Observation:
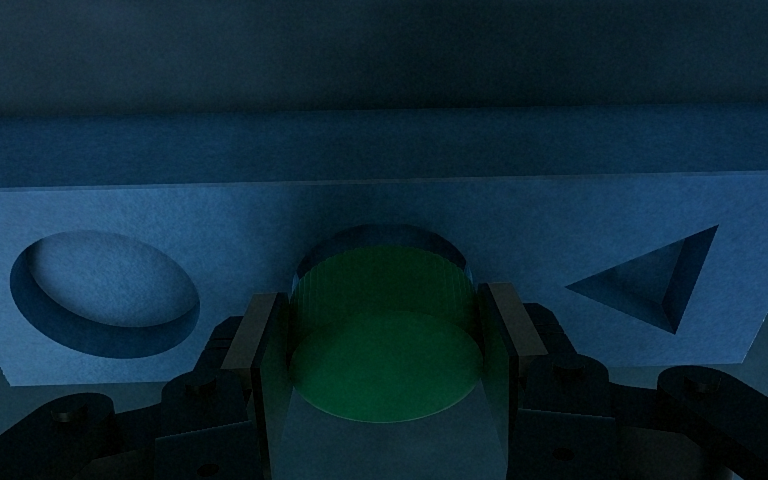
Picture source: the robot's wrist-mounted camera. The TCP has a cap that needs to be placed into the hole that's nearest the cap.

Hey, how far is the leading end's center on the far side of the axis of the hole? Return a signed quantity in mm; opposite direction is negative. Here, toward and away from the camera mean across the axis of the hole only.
-4
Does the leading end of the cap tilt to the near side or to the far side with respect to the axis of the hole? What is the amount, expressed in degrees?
4 degrees to the near side
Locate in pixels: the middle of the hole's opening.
[382, 292]
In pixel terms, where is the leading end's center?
[383, 310]
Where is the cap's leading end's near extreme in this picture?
[380, 244]
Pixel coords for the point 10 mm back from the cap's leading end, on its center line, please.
[385, 346]
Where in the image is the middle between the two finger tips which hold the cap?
[384, 338]
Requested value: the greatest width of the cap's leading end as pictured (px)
189
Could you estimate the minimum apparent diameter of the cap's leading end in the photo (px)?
120
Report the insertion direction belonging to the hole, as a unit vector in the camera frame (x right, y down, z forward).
[-0.04, -0.65, 0.76]
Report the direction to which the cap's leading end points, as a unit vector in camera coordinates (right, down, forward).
[-0.04, -0.71, 0.70]
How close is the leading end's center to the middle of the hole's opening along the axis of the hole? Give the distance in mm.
10 mm
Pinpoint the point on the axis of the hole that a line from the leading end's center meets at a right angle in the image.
[384, 323]
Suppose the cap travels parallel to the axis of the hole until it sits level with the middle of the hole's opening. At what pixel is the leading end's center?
[382, 279]
